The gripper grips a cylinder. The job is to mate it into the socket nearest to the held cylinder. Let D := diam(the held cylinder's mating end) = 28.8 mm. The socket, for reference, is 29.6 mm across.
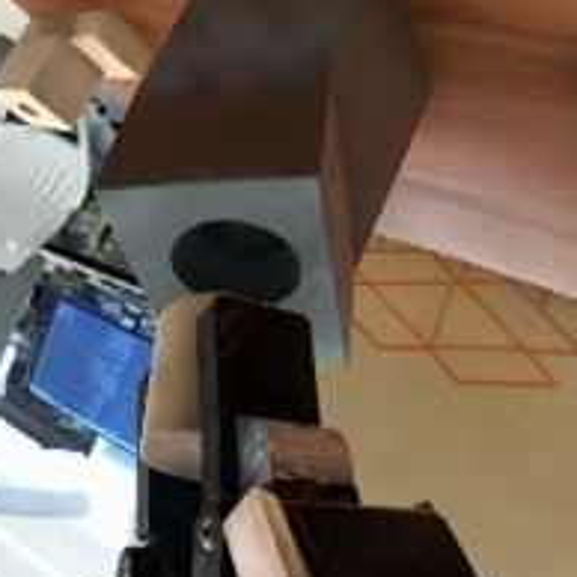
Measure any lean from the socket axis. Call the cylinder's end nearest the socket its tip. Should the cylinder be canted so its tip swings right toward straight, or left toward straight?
Right

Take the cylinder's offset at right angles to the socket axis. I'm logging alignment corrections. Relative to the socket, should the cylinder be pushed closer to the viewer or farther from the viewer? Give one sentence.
It should be pushed closer to the viewer.

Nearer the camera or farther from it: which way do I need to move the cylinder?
Nearer the camera.

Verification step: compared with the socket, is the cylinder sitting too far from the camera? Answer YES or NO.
YES
